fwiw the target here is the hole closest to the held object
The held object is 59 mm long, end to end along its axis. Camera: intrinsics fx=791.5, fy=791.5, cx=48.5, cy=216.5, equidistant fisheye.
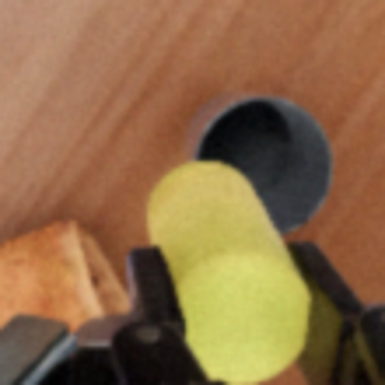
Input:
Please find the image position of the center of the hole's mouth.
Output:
(264, 168)
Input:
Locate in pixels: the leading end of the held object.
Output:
(202, 213)
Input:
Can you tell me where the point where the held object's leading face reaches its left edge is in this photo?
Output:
(146, 214)
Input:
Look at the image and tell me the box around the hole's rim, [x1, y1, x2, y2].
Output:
[197, 100, 329, 234]
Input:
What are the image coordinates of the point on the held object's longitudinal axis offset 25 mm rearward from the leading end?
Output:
(216, 252)
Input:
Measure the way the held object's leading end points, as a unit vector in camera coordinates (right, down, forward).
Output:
[0.05, -0.37, 0.93]
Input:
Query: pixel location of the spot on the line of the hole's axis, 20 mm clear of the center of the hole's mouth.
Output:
(274, 177)
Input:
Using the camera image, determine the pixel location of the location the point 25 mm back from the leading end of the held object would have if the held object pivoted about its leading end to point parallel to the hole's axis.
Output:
(210, 234)
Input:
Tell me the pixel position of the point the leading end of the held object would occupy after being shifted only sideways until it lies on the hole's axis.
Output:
(283, 185)
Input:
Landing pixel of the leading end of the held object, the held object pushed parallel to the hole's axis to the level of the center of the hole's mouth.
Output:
(194, 192)
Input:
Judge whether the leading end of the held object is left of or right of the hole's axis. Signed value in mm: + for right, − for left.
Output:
-21
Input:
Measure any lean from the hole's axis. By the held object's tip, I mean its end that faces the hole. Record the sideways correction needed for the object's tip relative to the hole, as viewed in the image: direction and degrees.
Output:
Right, 4°
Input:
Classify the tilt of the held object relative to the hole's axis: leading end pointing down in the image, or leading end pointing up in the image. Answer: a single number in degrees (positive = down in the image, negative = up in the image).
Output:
-10
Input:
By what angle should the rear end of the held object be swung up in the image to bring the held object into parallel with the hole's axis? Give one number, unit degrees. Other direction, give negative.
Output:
+10
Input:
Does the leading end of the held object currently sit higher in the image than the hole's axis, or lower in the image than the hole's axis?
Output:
lower
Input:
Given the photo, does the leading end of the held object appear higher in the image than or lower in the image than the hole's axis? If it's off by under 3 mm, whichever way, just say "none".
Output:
lower
